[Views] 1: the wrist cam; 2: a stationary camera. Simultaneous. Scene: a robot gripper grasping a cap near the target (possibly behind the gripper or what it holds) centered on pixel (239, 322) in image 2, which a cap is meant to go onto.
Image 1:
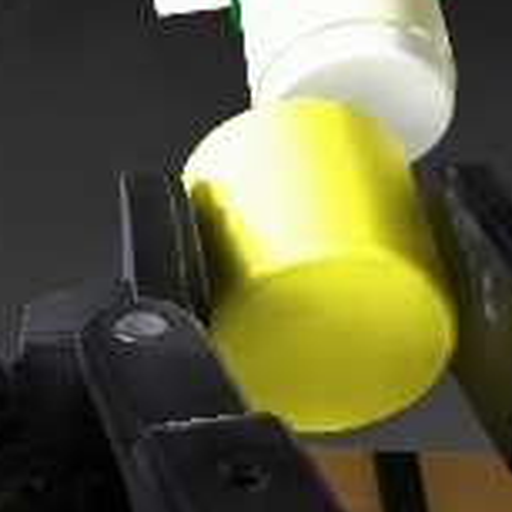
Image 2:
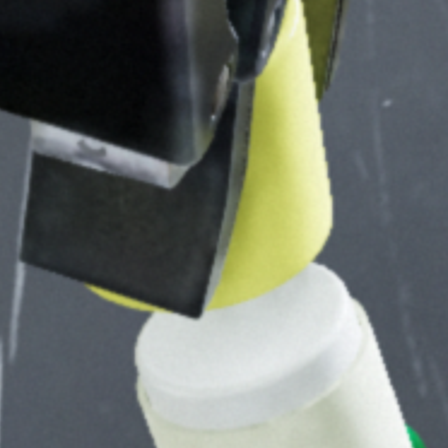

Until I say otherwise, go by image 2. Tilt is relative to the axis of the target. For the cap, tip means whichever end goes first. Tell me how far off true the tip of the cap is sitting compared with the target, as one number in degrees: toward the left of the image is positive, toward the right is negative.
8.5°
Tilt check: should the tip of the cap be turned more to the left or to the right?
right
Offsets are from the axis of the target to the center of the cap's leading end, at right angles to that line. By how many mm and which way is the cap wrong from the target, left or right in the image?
1 mm left
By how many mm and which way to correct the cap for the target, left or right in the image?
1 mm right
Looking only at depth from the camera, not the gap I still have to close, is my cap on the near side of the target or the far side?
It's on the far side.
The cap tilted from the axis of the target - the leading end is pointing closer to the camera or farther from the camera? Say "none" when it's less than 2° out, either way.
farther
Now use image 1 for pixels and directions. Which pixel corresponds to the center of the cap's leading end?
(293, 193)
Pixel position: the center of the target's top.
(358, 121)
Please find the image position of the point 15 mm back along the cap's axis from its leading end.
(310, 268)
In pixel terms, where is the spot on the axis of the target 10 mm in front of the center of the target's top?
(369, 178)
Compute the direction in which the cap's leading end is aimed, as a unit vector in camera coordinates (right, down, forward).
[-0.02, -0.63, 0.77]
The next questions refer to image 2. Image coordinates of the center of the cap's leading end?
(197, 226)
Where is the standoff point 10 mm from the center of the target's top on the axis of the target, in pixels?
(213, 250)
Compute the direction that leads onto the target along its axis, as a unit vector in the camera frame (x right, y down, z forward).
[0.28, 0.79, 0.55]
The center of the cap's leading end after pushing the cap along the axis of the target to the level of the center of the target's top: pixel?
(216, 276)
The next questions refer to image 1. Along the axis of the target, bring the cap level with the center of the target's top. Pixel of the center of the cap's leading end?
(288, 153)
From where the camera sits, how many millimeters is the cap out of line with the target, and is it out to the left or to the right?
10 mm, to the left
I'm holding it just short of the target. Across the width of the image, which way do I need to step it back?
To the right.
